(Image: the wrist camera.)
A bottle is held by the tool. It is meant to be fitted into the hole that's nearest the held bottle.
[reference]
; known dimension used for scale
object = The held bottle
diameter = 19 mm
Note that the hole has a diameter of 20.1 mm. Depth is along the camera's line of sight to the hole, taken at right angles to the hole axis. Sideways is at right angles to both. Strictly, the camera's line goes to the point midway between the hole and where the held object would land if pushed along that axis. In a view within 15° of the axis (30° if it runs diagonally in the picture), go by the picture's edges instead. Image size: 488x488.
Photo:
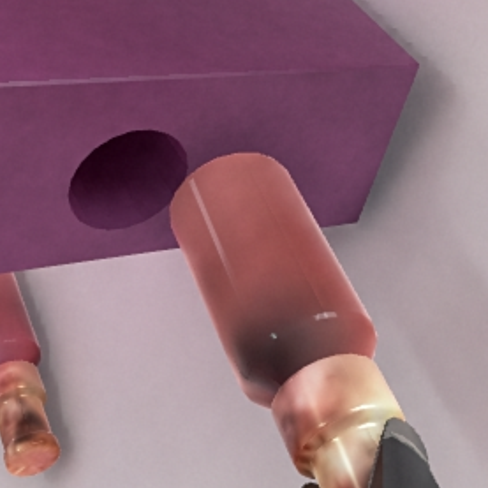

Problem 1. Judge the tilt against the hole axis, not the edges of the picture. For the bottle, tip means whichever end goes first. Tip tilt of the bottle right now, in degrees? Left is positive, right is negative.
-7°

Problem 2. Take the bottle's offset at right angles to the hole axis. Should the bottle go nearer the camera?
No

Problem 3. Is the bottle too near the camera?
Yes

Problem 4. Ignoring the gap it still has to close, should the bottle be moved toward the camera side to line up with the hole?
No

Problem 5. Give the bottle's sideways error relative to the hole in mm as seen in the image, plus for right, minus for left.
+11.3 mm
